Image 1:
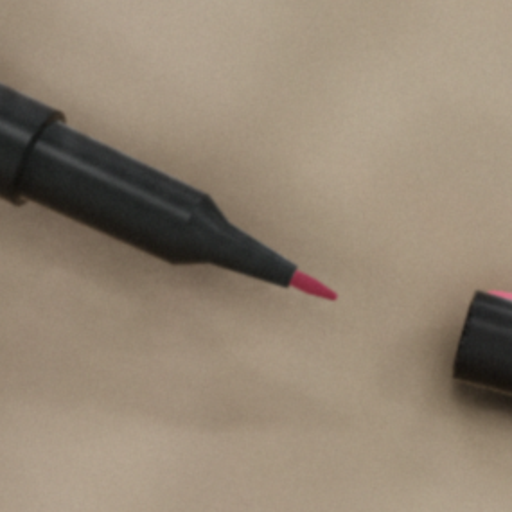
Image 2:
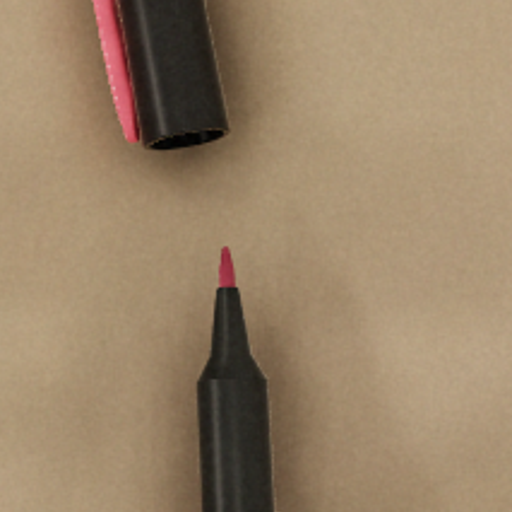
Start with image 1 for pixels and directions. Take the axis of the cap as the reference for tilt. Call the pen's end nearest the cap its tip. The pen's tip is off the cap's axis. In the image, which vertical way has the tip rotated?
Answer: Down
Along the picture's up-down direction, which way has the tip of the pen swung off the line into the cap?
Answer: Downward
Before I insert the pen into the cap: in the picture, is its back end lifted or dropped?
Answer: Lifted
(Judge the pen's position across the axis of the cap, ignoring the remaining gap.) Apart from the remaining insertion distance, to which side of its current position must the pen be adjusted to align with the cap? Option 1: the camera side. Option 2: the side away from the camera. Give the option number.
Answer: 2
